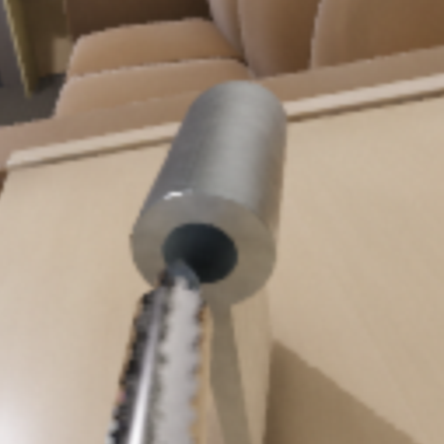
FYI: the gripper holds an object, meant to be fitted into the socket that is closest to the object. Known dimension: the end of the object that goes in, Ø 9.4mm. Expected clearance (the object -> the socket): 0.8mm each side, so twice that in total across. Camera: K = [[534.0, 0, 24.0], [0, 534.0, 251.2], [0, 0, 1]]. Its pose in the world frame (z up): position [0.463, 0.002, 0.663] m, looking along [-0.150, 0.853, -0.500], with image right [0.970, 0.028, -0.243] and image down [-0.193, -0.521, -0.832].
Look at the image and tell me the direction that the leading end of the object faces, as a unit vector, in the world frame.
[0.28, 0.96, -0.01]
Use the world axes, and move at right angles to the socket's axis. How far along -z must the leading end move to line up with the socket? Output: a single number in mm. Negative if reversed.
2
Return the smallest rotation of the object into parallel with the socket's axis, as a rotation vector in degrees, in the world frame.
[1, 0, -6]
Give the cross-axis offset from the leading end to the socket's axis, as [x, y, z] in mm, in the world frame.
[1.6, -0.7, -1.7]
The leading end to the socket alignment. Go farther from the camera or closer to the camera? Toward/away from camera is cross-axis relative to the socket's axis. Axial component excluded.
farther
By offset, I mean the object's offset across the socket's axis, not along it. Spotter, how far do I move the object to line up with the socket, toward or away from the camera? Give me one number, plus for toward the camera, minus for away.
-1 mm
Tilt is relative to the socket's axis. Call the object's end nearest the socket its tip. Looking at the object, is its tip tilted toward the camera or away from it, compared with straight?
away
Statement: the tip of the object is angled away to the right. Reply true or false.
false
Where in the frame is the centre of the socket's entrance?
[198, 254]
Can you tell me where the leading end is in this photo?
[179, 263]
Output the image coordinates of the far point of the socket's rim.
[190, 281]
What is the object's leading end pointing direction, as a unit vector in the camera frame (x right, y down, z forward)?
[0.31, -0.54, 0.78]
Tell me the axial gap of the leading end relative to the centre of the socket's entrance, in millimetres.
5 mm
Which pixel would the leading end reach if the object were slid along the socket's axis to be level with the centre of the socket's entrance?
[185, 244]
